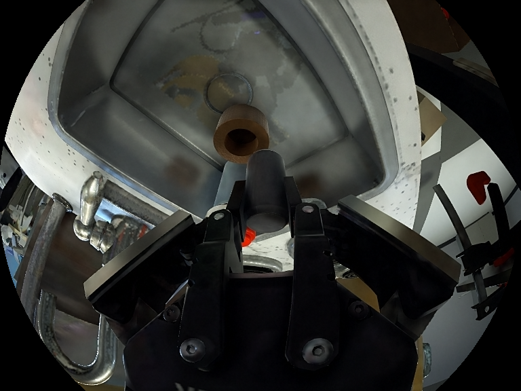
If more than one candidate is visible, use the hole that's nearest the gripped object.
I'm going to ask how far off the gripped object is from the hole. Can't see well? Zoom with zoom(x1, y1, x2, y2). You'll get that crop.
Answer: zoom(220, 90, 360, 230)
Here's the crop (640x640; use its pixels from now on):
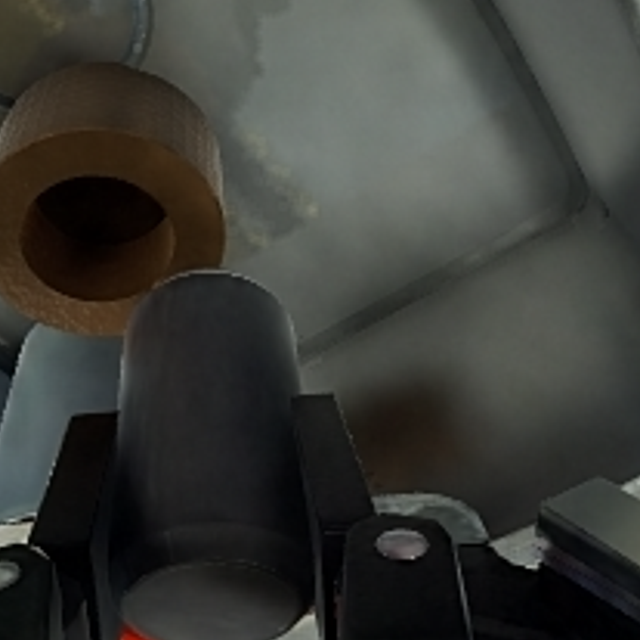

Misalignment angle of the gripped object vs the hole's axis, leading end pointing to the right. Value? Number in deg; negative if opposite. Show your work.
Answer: Leading end at [209, 325]
50 mm back along its center line: [212, 581]
If it were straight, that would be at [219, 586]
The difference has a component of 7.4 px to the left
At about 7.82 px/mm, that's 7.4 / 7.82 = 0.9 mm
Its rear end leans asin(0.9 / 50) = 1° that way, so its leading end points to the right
Answer: +1

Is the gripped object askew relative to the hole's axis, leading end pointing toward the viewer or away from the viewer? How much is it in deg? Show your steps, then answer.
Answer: If it were straight, the gripped object would be seen about 41° from end-on
It's seen about 39° from end-on
Its rear end leans 41 - 39 = 2° toward the viewer, so its leading end points away from the viewer
Answer: 2° away

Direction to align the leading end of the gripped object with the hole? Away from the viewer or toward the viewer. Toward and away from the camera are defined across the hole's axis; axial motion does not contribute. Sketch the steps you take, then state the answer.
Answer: Leading end at [209, 325], hole at [96, 242]
Gap along the axis ≈ 20.2 mm
Pushed straight in, it lands at [206, 254]
Its miss has a component of 8.4 px away from the viewer
Scale that way ≈ 4.4 px/mm
Offset = 8.4 / 4.4 = 1.9 mm
Answer: Toward
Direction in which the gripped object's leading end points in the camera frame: [0.01, -0.77, 0.64]
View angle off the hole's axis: 35°
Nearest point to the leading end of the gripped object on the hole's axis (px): [87, 312]
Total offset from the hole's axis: 20.3 mm
